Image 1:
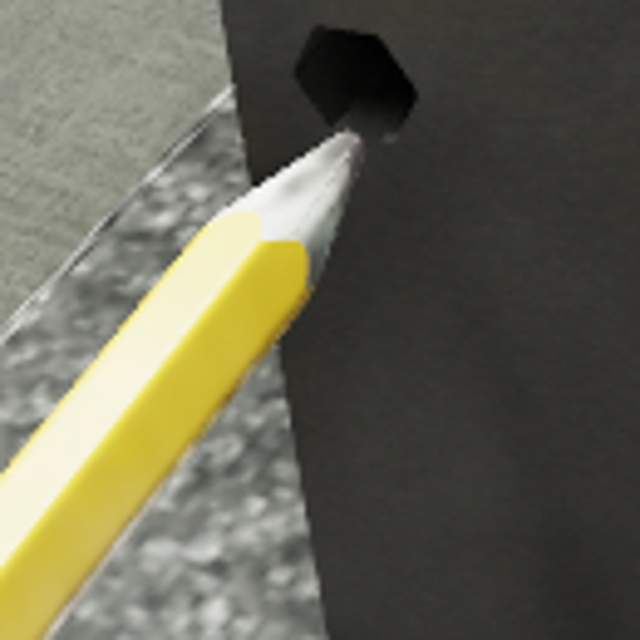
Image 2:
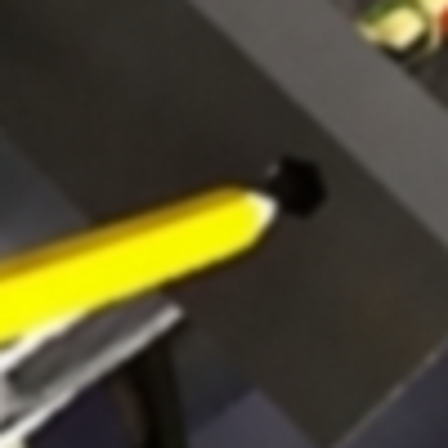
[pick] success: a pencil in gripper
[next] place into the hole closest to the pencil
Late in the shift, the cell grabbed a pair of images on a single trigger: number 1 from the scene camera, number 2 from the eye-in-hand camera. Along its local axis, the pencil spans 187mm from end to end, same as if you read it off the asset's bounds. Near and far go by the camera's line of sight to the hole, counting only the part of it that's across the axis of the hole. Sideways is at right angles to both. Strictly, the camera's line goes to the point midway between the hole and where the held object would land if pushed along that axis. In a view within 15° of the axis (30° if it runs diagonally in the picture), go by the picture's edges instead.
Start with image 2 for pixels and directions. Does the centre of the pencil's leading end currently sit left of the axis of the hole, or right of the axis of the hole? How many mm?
Left, 2 mm
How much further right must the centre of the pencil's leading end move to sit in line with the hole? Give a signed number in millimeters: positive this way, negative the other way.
2
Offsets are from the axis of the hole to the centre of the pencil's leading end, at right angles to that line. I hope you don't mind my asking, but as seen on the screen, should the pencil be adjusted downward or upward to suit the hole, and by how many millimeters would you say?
Upward, 1 mm
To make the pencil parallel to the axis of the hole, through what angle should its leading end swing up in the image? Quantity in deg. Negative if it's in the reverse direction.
9
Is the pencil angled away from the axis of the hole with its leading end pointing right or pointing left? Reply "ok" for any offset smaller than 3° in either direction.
Right
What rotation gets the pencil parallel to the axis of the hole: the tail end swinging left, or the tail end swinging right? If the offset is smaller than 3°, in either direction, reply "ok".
Right
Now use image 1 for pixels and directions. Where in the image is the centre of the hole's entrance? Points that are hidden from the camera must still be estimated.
(354, 84)
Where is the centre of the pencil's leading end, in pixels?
(355, 138)
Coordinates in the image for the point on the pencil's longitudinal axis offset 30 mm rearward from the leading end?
(62, 510)
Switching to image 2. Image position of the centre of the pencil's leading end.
(270, 205)
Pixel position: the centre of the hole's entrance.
(296, 187)
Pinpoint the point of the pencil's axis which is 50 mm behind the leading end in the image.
(73, 276)
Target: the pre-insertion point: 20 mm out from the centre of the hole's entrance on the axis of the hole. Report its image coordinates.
(236, 240)
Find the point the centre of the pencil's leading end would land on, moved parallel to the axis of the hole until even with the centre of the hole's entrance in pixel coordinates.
(282, 194)
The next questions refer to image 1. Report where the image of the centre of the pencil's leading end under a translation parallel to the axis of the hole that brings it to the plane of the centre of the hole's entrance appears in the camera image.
(387, 100)
